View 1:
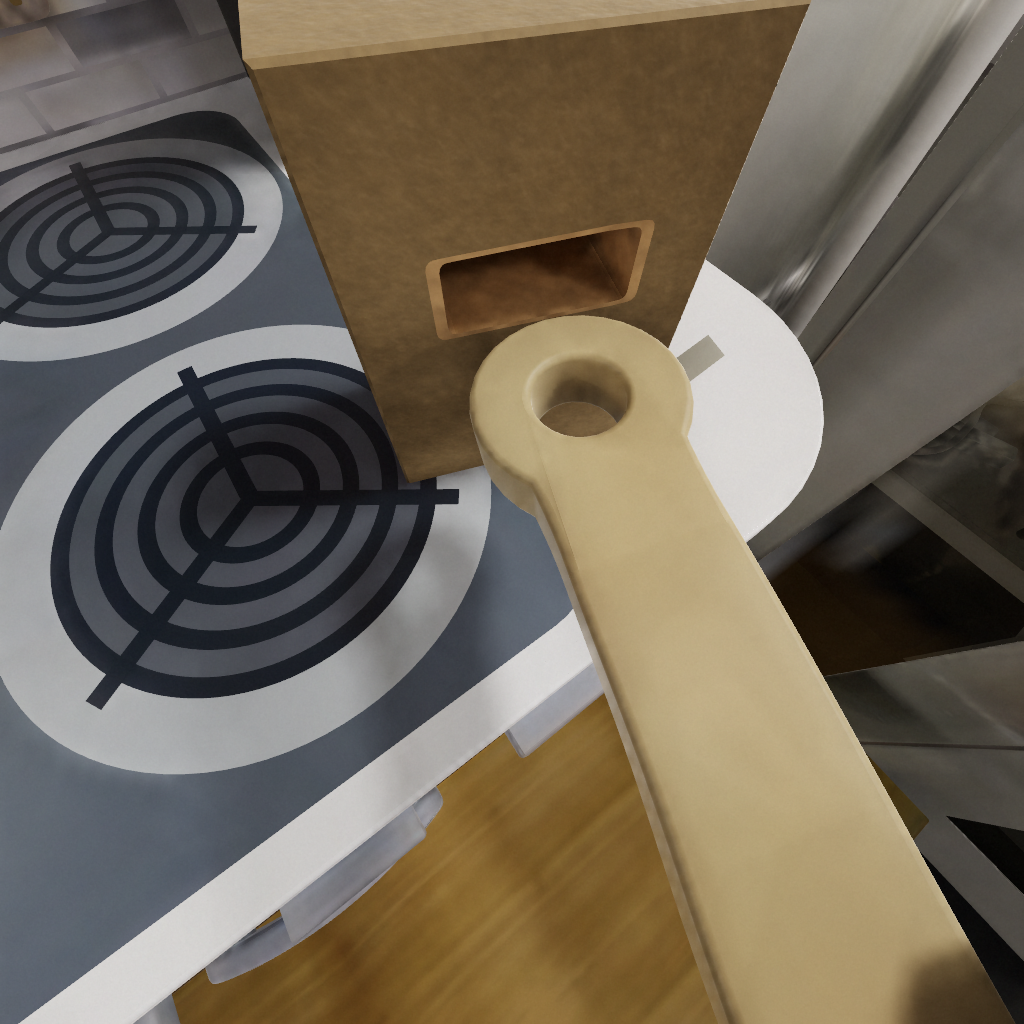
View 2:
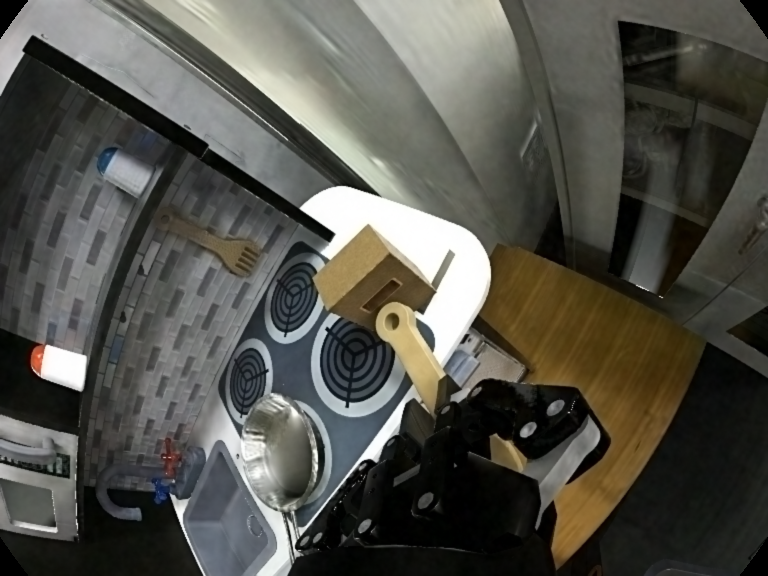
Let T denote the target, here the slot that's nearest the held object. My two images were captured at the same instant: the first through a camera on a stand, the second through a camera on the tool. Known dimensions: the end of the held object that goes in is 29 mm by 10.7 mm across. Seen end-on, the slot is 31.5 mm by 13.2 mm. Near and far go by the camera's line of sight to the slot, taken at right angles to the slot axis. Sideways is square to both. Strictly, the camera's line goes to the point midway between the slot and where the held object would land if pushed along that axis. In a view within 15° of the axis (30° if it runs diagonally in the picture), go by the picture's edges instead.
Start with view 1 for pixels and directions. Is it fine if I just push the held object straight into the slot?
No. Turn the held object 6 degrees clockwise, as seen from its tail end. Shift the held object 3.5 mm right and 1.7 mm toward the camera. Then push it straight in.

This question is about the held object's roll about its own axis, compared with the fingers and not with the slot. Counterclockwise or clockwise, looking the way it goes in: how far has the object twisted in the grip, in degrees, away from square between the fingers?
counterclockwise, 4 degrees

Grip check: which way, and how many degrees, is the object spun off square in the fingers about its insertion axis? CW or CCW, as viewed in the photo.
CCW 4°
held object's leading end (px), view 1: (543, 343)
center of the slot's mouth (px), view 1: (541, 283)
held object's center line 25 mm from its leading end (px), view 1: (602, 477)
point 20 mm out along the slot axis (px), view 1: (585, 377)
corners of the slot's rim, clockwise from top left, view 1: (437, 261), (644, 224), (624, 299), (448, 335)
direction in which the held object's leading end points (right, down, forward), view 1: [-0.27, -0.85, 0.44]
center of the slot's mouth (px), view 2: (381, 296)
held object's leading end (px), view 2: (386, 308)
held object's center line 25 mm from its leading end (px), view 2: (401, 334)
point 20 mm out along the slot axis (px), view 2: (393, 315)
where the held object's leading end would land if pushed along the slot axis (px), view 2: (380, 299)
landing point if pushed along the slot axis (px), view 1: (525, 301)

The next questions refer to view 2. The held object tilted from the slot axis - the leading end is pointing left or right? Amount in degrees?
1 degree right

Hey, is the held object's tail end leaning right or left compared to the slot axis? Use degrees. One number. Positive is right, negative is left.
-1
